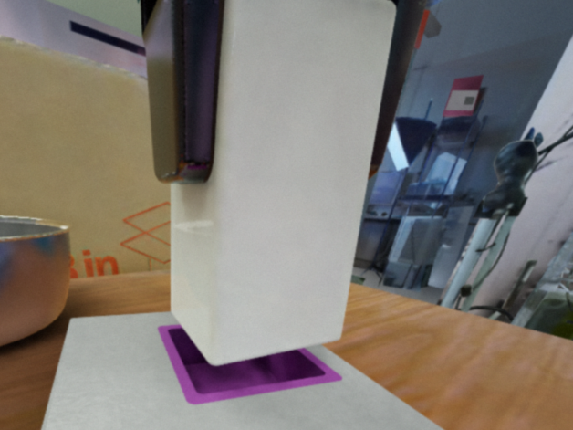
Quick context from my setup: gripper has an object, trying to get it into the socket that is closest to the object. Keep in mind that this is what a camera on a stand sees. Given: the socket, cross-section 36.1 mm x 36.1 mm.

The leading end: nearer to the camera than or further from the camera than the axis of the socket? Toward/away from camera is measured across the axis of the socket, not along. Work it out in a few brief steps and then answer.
Leading end at [245, 325], socket at [237, 349]
Gap along the axis ≈ 8.9 mm
Pushed straight in, it lands at [241, 352]
Its miss has a component of 2.9 px nearer to the camera
Scale that way ≈ 1.6 px/mm
Offset = 2.9 / 1.6 = 1.8 mm
=> nearer
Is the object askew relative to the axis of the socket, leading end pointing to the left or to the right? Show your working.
Leading end at [245, 325]
50 mm back along its center line: [263, 82]
If it were straight, that would be at [280, 82]
The difference has a component of 16.7 px to the left
At about 5.38 px/mm, that's 16.7 / 5.38 = 3.1 mm
Its top leans asin(3.1 / 50) = 4° that way, so its leading end points to the right
=> right
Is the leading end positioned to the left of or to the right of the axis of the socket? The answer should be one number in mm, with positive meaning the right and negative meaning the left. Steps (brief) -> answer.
Leading end at [245, 325], socket at [237, 349]
Gap along the axis ≈ 8.9 mm
Pushed straight in, it lands at [241, 352]
Its miss has a component of 4.3 px to the right
Scale that way ≈ 3.39 px/mm
Offset = 4.3 / 3.39 = 1.3 mm
=> +1.3
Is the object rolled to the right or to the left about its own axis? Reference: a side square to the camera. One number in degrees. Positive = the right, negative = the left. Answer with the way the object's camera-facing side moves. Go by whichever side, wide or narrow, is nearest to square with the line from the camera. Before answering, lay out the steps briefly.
Across its leading end, its midline runs from [186, 334] to [297, 316]
Square to the camera, that would run from [184, 321] to [311, 328]
So it's rolled about 30° to the right
=> +30
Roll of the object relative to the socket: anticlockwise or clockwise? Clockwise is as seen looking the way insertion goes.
anticlockwise
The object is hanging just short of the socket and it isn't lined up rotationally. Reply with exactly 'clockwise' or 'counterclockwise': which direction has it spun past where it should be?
counterclockwise
